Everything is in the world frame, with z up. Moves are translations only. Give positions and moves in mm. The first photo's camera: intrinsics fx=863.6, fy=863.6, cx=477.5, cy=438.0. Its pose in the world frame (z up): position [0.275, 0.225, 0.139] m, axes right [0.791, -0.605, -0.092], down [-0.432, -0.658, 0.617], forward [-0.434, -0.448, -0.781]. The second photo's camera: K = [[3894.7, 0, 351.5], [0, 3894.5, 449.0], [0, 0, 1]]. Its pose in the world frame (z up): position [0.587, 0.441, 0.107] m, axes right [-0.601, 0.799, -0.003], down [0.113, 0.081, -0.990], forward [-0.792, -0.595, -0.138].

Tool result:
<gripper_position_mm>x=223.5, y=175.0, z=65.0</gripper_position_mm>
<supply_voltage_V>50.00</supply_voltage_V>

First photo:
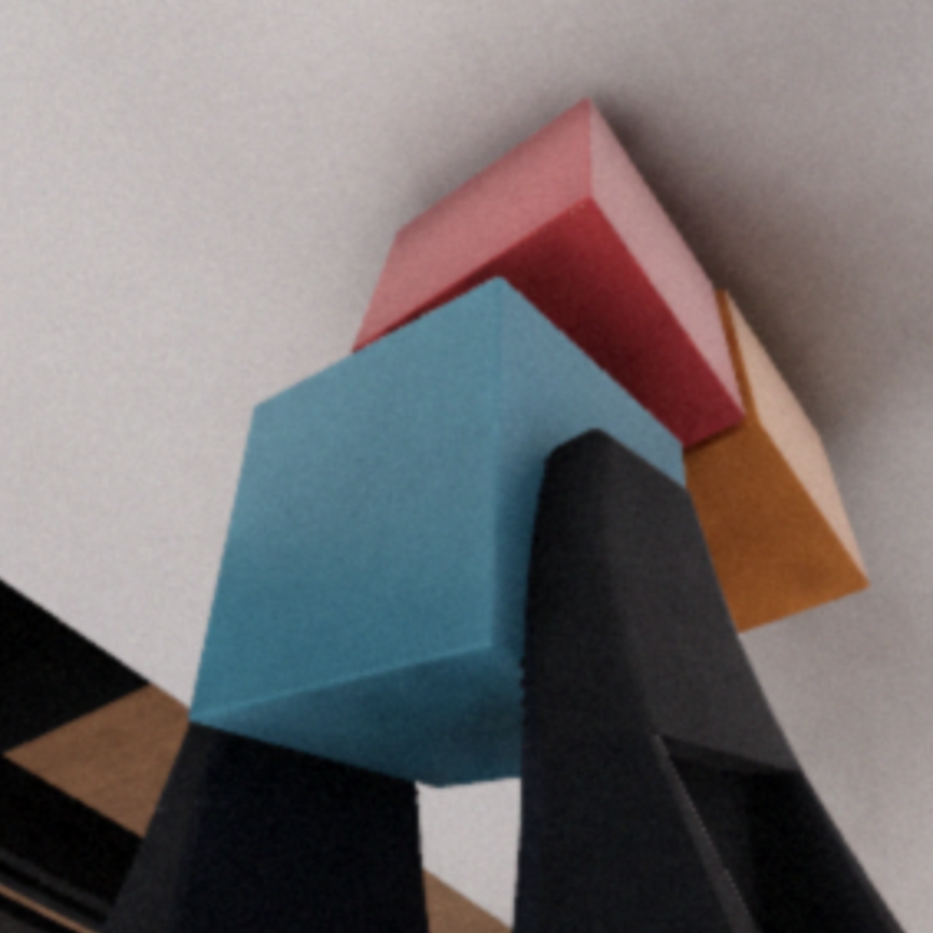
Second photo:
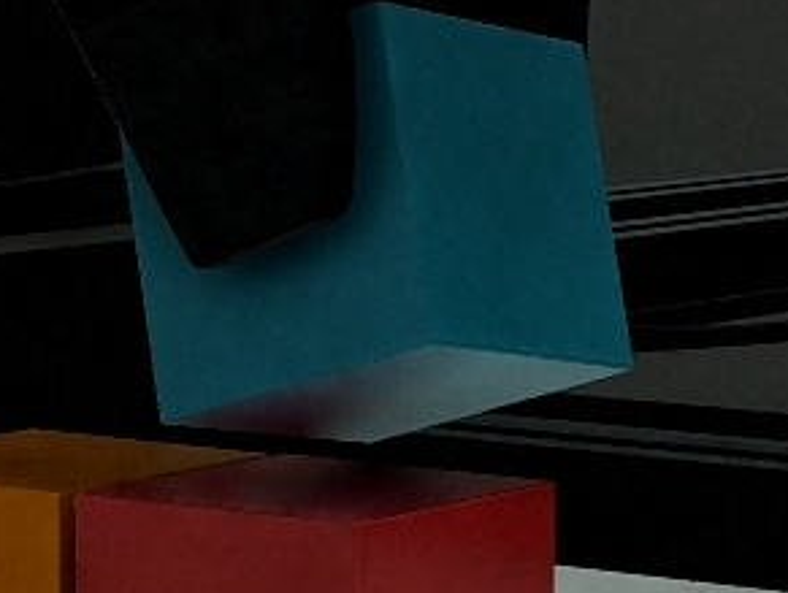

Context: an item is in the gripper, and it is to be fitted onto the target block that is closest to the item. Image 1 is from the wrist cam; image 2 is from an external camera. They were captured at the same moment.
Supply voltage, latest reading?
50.00 V
